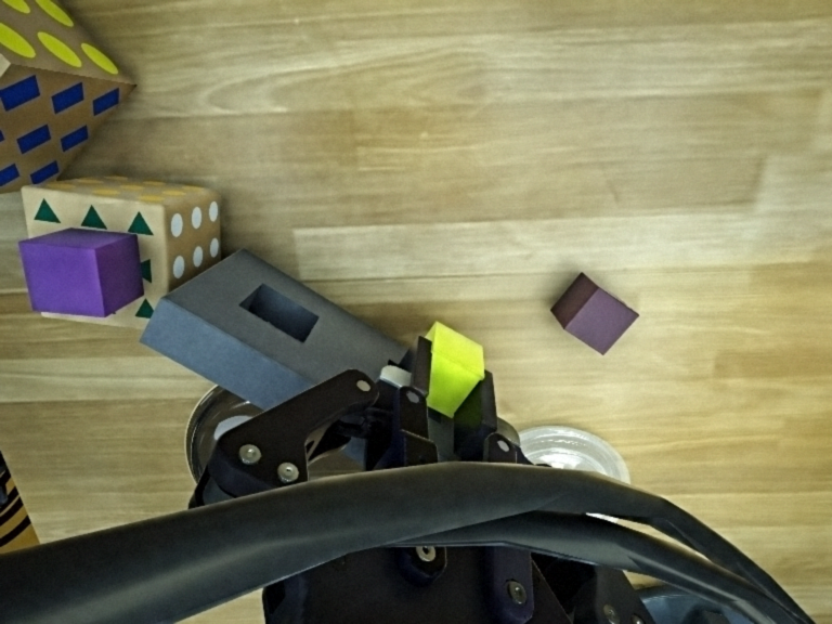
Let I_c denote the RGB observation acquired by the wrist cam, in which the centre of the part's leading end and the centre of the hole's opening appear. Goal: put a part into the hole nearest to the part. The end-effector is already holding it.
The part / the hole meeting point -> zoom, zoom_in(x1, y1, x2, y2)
zoom_in(330, 310, 500, 480)
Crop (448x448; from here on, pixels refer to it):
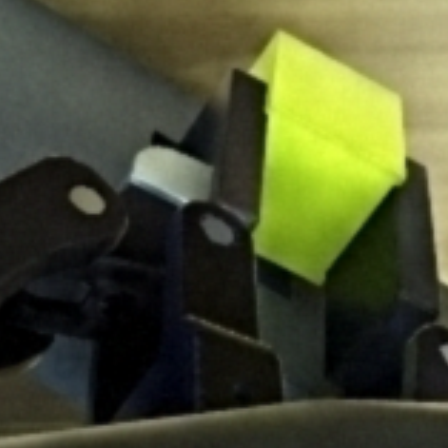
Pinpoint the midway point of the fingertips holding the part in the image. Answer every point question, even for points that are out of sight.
[295, 163]
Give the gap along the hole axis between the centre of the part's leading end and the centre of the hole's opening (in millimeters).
5 mm
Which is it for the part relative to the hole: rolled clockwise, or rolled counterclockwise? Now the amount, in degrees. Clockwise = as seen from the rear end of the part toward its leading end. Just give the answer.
0 deg
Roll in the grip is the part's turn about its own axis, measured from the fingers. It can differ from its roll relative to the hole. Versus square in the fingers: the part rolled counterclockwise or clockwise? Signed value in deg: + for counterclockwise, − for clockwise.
-2
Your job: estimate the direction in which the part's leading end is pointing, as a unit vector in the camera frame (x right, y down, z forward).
[-0.49, 0.76, 0.43]
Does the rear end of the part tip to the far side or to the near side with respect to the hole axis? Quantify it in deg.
Near side, 8 deg
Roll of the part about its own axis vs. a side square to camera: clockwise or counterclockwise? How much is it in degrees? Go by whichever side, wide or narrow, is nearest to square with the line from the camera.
Counterclockwise, 17 deg
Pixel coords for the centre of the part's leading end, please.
[260, 208]
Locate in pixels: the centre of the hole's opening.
[218, 210]
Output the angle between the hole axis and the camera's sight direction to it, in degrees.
65 deg
